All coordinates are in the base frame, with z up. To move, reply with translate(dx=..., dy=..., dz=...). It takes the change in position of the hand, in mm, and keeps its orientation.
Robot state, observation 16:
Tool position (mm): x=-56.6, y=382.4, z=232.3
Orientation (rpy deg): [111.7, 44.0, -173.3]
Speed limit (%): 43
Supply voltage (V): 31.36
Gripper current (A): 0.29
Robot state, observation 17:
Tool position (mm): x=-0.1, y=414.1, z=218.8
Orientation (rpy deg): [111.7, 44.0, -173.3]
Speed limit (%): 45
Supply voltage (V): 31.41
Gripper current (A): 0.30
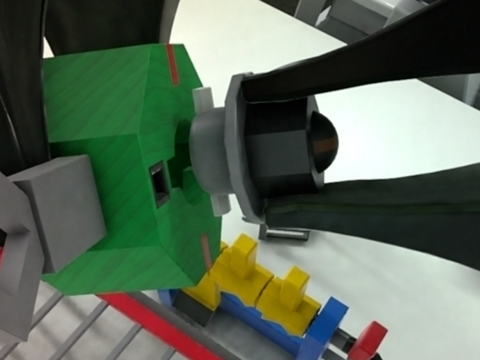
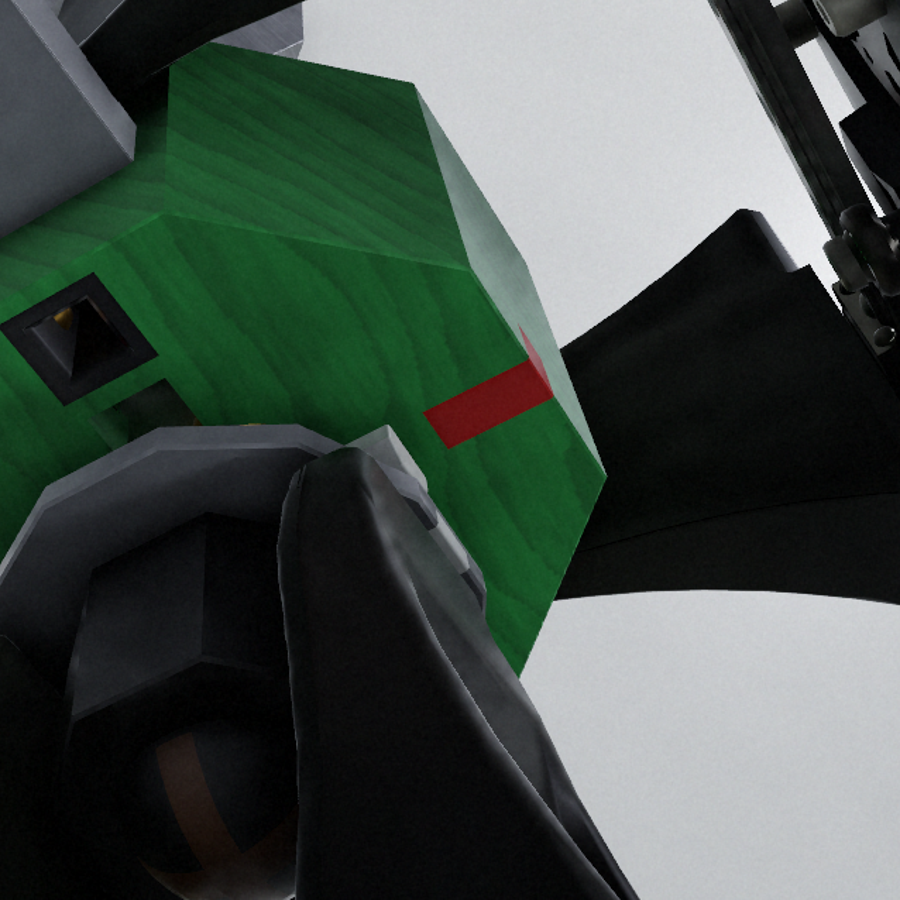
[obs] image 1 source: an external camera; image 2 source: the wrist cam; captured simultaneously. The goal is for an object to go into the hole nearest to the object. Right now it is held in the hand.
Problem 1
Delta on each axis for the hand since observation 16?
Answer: x=56.5, y=31.7, z=-13.5
